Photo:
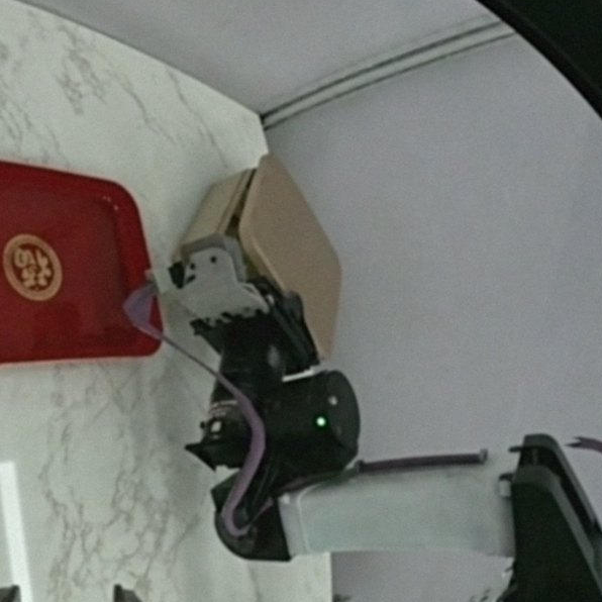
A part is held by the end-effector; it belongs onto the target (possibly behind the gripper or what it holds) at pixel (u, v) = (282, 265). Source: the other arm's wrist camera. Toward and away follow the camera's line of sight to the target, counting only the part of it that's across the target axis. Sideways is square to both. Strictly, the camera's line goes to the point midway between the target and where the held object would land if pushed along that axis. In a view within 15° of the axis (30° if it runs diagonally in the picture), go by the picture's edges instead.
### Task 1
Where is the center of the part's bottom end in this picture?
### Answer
[293, 254]
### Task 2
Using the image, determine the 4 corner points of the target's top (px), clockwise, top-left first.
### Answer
[255, 160], [331, 277], [305, 381], [213, 250]
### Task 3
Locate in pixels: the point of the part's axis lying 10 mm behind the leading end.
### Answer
[301, 251]
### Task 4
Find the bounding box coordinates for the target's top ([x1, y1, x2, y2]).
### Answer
[213, 160, 331, 381]
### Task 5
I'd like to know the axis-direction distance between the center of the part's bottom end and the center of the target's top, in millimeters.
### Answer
12
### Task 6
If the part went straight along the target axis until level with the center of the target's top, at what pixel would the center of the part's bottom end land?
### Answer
[284, 257]
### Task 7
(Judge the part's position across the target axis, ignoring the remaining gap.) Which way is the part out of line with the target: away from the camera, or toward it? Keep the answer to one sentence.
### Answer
It is out of line away from the camera.
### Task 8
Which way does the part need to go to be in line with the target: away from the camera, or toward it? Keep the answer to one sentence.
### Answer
It needs to go toward the camera.
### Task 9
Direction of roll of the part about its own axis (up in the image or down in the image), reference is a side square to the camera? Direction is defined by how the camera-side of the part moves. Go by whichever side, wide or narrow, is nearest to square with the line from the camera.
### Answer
down
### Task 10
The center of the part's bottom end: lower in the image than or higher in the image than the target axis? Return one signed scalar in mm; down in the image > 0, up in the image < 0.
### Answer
-8
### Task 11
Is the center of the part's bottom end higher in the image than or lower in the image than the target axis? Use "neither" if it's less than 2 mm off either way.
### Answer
higher
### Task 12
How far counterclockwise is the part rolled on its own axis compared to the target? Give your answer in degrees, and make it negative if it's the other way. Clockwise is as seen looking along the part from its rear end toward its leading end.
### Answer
+1
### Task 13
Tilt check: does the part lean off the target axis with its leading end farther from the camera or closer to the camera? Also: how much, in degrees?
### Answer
4° closer
